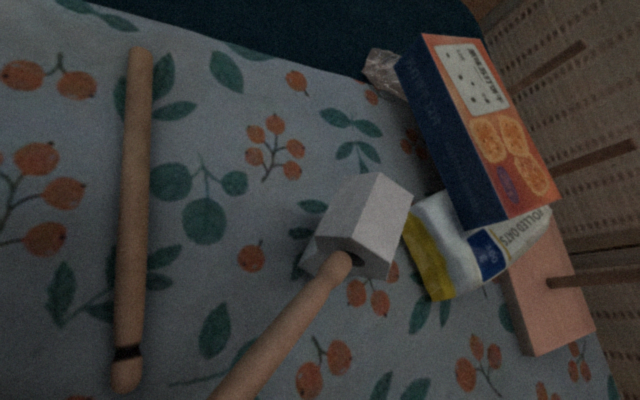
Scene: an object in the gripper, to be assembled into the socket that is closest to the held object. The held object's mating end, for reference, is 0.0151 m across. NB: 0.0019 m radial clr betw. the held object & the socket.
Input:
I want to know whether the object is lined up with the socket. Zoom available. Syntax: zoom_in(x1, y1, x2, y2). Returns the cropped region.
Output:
zoom_in(270, 190, 420, 340)
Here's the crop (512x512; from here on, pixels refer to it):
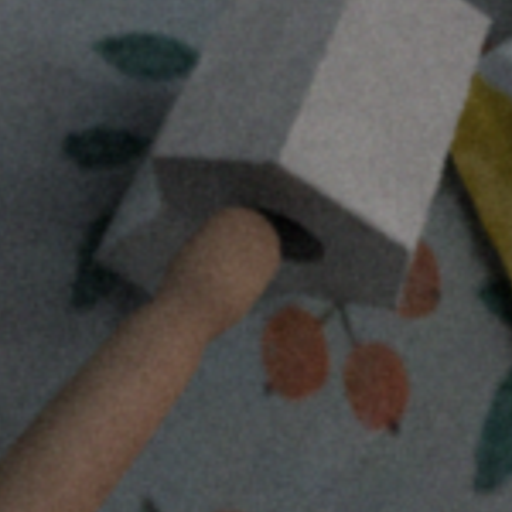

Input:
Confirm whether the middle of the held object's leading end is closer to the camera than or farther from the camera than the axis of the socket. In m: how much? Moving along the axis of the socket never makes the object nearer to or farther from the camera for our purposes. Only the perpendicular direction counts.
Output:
closer, 0.0136 m

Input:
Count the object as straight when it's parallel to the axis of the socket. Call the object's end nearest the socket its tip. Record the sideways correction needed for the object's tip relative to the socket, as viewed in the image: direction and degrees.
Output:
Left, 14°

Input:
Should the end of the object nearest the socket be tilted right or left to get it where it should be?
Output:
left
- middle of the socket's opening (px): (275, 235)
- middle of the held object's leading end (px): (262, 218)
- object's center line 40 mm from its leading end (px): (108, 409)
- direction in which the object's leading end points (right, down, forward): [0.63, -0.65, 0.42]
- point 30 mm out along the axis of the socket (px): (211, 388)
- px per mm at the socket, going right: 5.5
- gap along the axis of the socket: 0.0039 m
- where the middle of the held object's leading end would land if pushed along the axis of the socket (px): (270, 199)
